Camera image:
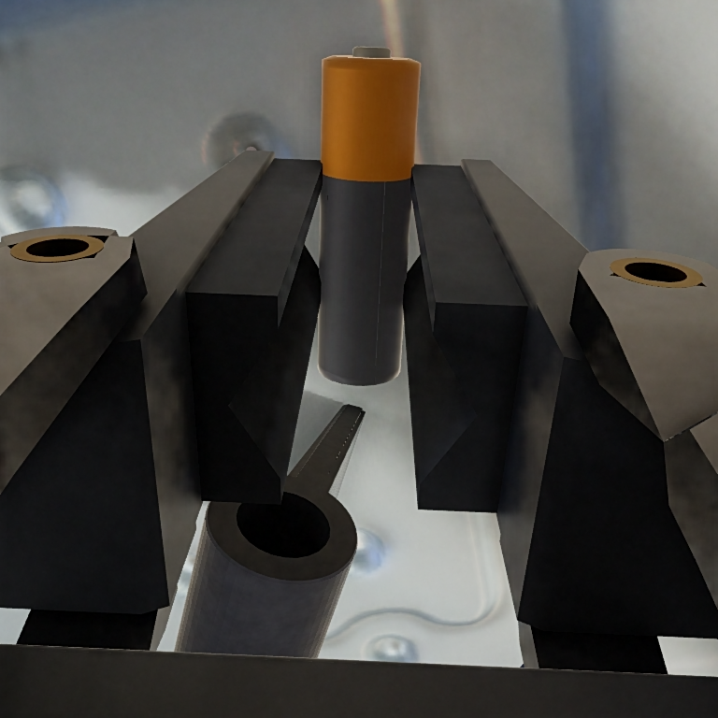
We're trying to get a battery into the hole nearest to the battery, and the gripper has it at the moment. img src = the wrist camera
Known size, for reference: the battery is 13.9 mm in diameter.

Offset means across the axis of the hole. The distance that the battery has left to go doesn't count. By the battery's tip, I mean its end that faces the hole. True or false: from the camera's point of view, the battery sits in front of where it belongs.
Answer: False
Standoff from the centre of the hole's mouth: 28 mm
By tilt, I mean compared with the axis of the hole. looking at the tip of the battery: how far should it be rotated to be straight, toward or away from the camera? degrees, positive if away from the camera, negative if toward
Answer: +2°
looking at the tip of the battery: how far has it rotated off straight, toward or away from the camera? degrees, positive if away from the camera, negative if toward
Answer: -2°
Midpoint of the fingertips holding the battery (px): (364, 234)
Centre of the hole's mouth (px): (283, 522)
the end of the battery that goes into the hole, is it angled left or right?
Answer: right
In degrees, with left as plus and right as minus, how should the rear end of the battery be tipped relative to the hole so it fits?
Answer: -14°
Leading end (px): (358, 372)
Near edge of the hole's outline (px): (273, 555)
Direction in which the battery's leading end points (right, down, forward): [-0.04, 0.91, 0.41]
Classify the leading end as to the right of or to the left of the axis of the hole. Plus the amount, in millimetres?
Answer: 5 mm right
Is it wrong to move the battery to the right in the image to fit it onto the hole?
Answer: Yes
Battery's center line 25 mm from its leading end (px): (364, 226)
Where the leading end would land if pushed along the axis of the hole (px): (318, 497)
